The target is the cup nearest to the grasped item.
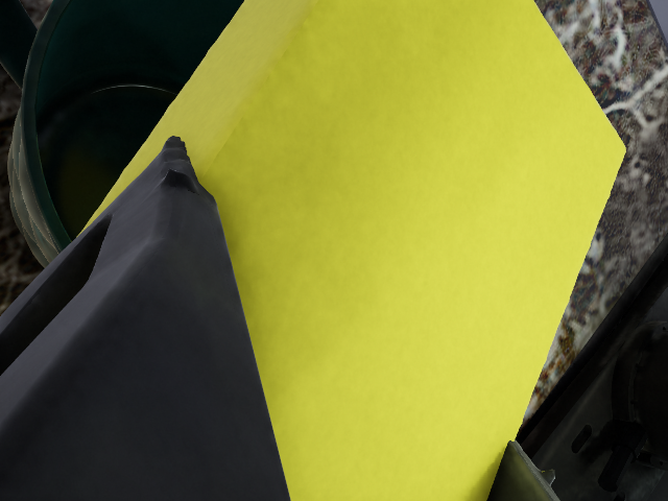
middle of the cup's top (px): [261, 138]
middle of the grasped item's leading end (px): [325, 229]
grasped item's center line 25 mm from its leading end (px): [433, 228]
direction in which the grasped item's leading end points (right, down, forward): [-0.64, -0.02, 0.77]
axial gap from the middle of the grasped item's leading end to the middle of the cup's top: 2.28 cm
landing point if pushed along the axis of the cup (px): [264, 237]
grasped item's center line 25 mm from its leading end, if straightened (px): [419, 217]
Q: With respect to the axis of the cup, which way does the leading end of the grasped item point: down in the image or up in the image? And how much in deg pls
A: up, 5°
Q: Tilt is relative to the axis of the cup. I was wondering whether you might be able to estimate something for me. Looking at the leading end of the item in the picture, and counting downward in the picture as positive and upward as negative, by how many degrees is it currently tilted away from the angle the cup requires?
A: -5°
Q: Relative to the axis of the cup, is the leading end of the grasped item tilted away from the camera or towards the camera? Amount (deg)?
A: towards, 5°
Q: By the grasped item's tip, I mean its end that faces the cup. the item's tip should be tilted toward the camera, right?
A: no
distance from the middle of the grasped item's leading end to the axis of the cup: 2.01 cm
